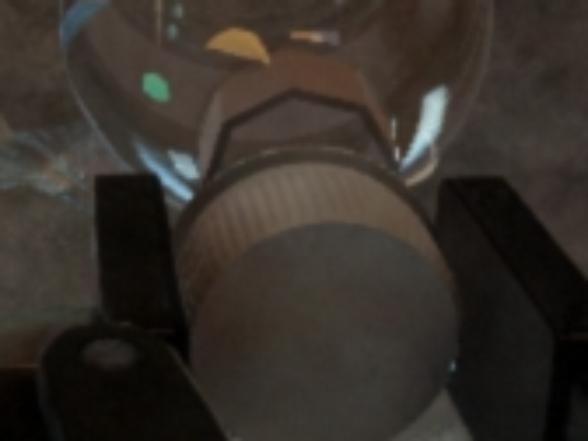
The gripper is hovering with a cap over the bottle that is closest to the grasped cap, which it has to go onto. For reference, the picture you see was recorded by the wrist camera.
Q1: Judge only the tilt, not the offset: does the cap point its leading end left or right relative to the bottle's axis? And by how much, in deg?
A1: 5.6° left

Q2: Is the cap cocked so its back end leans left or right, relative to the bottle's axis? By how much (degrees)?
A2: 5.6° right

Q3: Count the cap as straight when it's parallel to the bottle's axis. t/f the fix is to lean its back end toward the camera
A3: false

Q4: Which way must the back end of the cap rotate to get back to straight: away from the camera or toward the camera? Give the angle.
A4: Away from the camera, 5.7°

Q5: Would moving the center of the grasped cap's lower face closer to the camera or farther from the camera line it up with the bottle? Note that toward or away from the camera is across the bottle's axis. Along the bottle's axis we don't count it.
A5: farther

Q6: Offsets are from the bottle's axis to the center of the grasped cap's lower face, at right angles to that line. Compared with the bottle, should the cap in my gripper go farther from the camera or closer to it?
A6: It should go farther from the camera.

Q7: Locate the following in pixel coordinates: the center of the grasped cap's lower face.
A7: (299, 275)

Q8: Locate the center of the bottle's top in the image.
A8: (300, 176)

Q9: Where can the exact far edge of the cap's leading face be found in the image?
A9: (319, 395)

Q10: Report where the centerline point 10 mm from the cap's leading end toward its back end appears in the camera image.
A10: (315, 318)

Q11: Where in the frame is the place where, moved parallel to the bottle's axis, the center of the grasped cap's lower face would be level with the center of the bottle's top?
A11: (282, 165)
